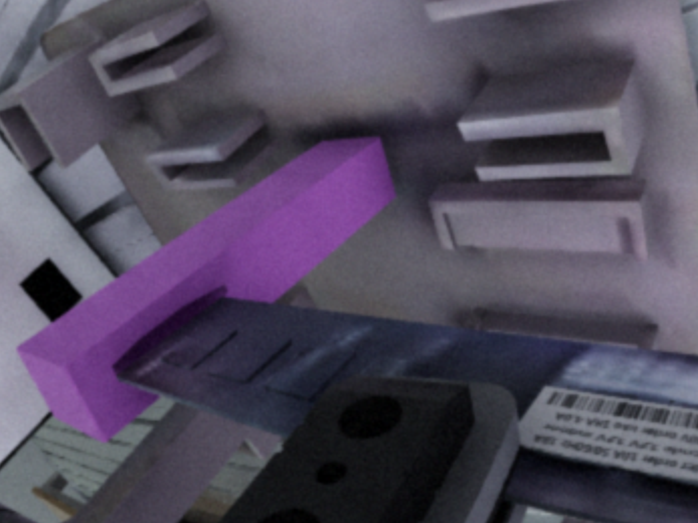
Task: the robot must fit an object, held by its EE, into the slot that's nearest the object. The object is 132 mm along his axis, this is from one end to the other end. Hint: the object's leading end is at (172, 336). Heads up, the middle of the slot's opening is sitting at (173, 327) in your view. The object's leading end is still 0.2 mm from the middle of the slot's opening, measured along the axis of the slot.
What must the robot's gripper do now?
Shift the object 1.7 mm up in the image. Then guide it straight in.
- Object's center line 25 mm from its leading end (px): (262, 357)
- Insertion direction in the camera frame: [-0.69, -0.05, 0.72]
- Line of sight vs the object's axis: 38°
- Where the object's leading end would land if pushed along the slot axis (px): (172, 336)
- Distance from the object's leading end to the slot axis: 1.7 mm
